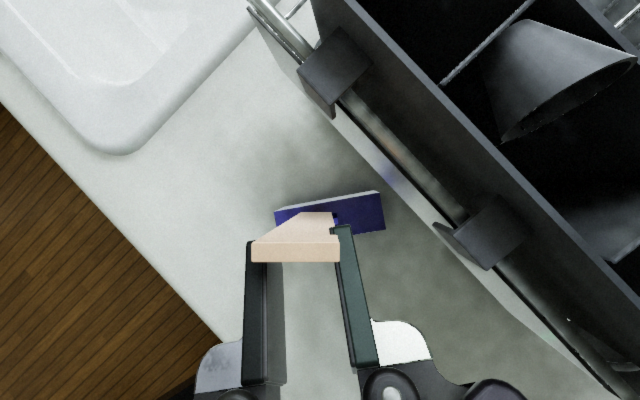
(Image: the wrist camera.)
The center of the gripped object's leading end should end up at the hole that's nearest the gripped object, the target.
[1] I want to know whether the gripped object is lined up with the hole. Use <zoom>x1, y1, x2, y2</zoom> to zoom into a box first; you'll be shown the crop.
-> <zoom>280, 160, 380, 260</zoom>
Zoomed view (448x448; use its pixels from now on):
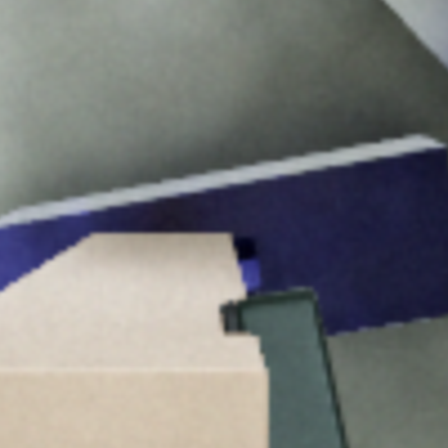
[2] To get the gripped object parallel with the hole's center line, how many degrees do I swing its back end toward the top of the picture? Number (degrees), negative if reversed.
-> -3
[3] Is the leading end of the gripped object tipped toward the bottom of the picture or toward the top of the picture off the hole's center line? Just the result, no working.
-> Down
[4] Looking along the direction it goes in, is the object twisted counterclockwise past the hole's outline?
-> No.
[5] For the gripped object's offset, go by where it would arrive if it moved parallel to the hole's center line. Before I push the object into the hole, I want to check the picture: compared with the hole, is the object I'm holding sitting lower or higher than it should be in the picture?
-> higher
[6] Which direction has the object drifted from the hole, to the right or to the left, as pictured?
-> It has drifted to the left.
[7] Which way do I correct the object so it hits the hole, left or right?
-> right
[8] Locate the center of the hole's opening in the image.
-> x=180, y=275
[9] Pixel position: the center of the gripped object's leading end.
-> x=161, y=248
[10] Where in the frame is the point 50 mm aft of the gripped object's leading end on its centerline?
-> x=145, y=277
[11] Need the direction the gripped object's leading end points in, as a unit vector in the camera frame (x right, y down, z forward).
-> [0.02, -0.01, 1.00]
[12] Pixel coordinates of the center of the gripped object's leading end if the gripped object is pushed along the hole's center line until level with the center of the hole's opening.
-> x=163, y=245
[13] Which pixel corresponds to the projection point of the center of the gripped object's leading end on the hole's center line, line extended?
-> x=178, y=278
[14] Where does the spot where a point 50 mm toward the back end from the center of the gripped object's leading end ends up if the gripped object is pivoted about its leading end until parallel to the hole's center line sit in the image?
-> x=120, y=301
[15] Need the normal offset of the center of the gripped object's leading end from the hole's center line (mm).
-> 5.5 mm
